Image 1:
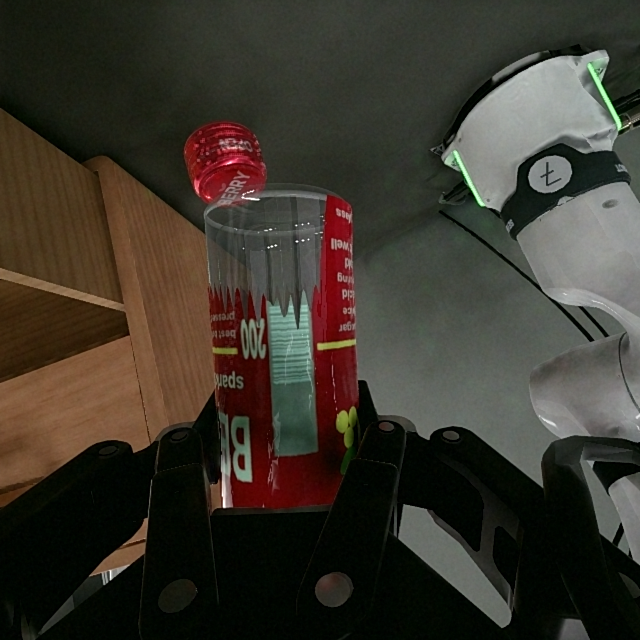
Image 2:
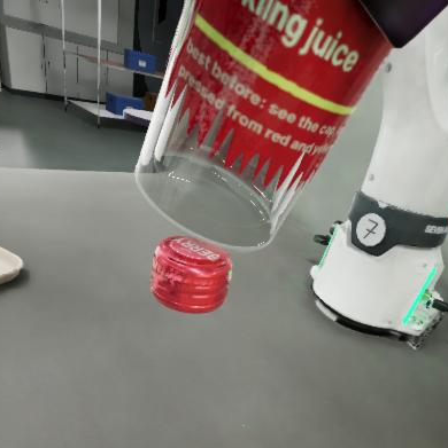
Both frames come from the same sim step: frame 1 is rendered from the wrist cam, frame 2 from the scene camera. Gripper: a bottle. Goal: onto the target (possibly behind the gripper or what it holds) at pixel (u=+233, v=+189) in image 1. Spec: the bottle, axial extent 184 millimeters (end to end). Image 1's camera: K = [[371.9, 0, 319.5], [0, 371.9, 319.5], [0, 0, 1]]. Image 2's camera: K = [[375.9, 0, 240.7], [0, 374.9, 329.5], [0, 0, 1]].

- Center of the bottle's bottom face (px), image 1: (278, 205)
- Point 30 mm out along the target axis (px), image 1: (254, 261)
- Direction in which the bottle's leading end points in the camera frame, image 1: [-0.05, -1.00, 0.00]
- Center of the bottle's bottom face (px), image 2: (205, 208)
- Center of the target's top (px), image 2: (195, 248)
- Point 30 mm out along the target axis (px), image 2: (210, 157)
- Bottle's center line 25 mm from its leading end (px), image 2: (234, 144)
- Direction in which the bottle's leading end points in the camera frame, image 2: [-0.44, 0.59, 0.68]
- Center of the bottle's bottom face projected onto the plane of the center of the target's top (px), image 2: (201, 234)
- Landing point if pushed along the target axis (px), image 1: (270, 182)
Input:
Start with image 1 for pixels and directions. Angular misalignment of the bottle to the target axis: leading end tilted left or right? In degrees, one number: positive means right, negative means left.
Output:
+14
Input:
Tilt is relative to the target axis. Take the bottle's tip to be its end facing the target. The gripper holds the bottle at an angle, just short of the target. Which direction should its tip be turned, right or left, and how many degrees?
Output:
Left, 14 degrees
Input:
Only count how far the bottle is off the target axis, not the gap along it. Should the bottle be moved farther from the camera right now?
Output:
No
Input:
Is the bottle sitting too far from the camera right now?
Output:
Yes
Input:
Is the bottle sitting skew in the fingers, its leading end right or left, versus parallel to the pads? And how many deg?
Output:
1 degree left
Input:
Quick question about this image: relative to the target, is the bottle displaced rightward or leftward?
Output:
It's displaced rightward.
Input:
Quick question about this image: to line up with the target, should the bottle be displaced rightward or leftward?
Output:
It should be displaced leftward.
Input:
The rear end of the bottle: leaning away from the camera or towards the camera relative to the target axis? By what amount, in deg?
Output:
13 degrees away
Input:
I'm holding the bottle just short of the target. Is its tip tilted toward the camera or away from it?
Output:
Toward the camera.
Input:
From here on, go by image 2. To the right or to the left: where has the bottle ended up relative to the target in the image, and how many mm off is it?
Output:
To the right, 1 mm
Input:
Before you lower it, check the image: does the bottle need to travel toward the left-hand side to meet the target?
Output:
Yes
